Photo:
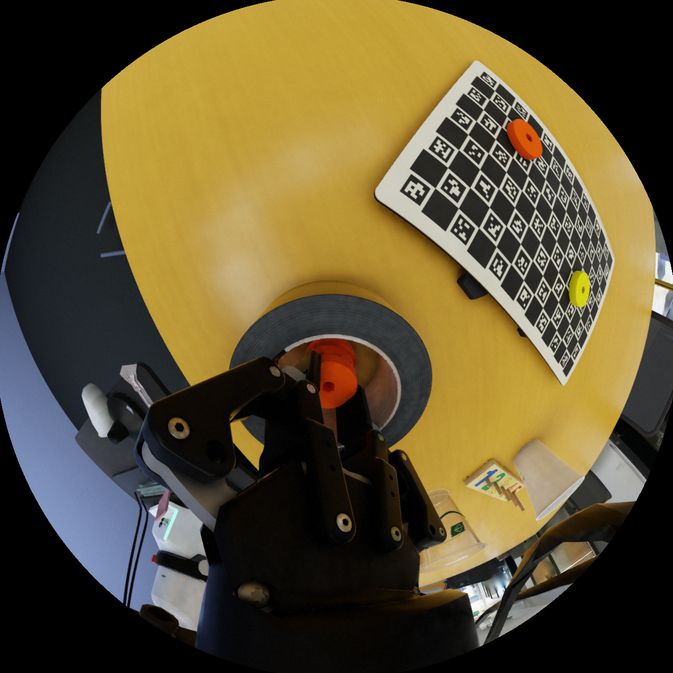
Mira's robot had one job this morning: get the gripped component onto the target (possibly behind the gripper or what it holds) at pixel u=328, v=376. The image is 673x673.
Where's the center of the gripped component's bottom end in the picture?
(328, 378)
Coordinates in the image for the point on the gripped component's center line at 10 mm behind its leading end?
(328, 387)
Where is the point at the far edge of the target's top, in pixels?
(329, 398)
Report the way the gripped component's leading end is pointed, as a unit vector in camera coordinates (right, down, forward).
[-0.04, -0.42, 0.91]
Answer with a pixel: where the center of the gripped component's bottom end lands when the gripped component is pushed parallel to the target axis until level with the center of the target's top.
(328, 375)
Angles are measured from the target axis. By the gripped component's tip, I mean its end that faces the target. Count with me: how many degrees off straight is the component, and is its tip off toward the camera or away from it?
3 degrees, toward the camera.
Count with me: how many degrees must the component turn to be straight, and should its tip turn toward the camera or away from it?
3 degrees, away from the camera.
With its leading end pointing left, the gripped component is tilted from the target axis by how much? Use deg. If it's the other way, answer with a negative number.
-1
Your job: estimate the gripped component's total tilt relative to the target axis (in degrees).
4
